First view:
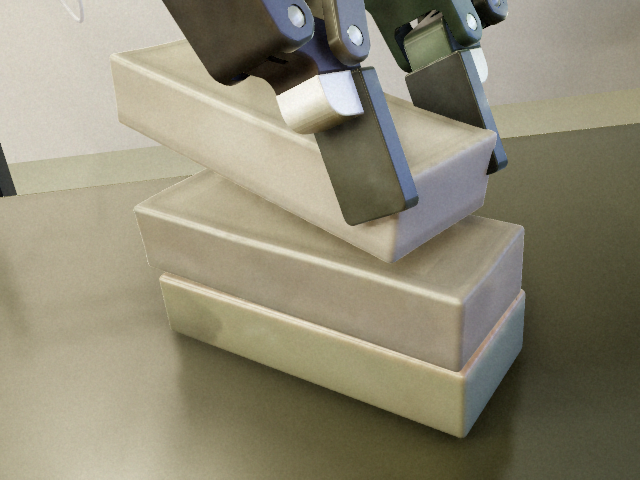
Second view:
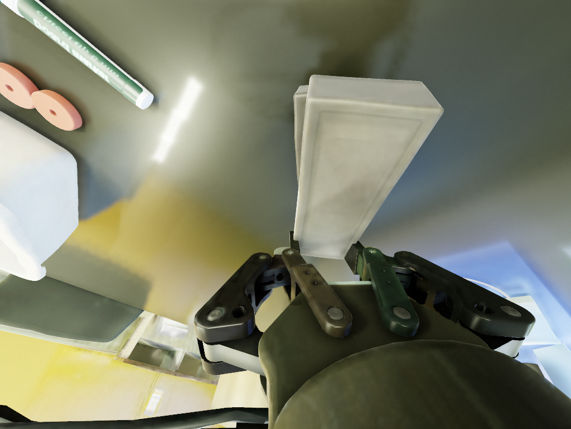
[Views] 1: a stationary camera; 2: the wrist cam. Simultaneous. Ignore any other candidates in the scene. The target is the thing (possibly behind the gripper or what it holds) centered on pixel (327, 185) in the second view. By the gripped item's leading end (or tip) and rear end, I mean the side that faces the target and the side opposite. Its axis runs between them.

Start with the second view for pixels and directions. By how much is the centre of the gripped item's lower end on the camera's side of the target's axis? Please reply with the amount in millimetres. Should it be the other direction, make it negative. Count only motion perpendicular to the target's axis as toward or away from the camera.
11.4
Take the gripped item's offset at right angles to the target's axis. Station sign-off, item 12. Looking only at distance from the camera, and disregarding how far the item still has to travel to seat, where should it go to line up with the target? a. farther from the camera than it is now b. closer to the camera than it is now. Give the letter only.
a
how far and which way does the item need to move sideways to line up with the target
4.1 mm left
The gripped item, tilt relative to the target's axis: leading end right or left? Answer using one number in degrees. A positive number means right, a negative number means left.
-1
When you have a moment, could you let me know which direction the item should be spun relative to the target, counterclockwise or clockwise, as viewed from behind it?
Counterclockwise
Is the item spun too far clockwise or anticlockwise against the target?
clockwise
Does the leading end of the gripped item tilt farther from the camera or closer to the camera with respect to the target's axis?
Closer
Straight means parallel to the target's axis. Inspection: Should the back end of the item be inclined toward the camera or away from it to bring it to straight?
The back end should be inclined 8° toward the camera.
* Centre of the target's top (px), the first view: (313, 215)
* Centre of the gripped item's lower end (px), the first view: (285, 162)
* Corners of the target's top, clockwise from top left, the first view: (128, 208), (217, 158), (526, 223), (459, 302)
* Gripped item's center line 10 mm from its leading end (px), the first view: (286, 135)
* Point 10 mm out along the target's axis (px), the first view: (310, 189)
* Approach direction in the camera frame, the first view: [0.09, 0.87, 0.49]
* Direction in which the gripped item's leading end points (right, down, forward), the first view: [-0.05, 0.84, 0.54]
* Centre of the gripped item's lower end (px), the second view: (332, 185)
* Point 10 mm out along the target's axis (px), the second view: (327, 192)
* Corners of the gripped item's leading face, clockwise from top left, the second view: (310, 73), (423, 79), (342, 235), (294, 230)
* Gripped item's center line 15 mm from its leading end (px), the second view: (333, 201)
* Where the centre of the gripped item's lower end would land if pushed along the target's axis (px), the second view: (332, 172)
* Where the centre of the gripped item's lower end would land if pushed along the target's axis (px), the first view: (291, 204)
